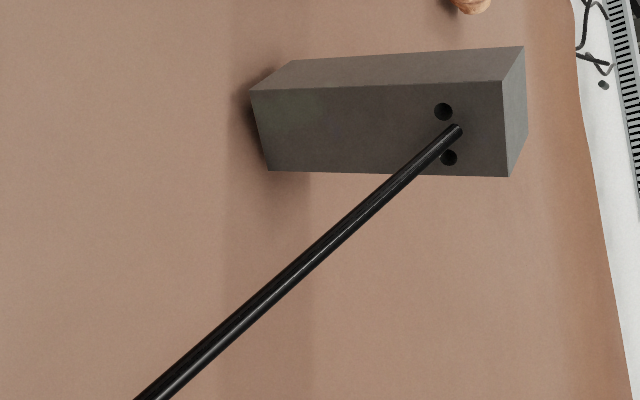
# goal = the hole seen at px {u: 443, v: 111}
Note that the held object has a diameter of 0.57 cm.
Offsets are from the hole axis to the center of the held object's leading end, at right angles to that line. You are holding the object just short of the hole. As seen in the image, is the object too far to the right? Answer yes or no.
Yes
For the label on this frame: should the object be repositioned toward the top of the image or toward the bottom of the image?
Top
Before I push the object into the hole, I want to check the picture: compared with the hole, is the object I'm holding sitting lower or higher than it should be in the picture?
lower
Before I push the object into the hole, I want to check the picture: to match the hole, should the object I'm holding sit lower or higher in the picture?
higher
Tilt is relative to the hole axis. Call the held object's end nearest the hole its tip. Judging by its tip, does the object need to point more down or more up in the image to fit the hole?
down
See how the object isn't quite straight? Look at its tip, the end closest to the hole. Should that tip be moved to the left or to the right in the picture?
Left
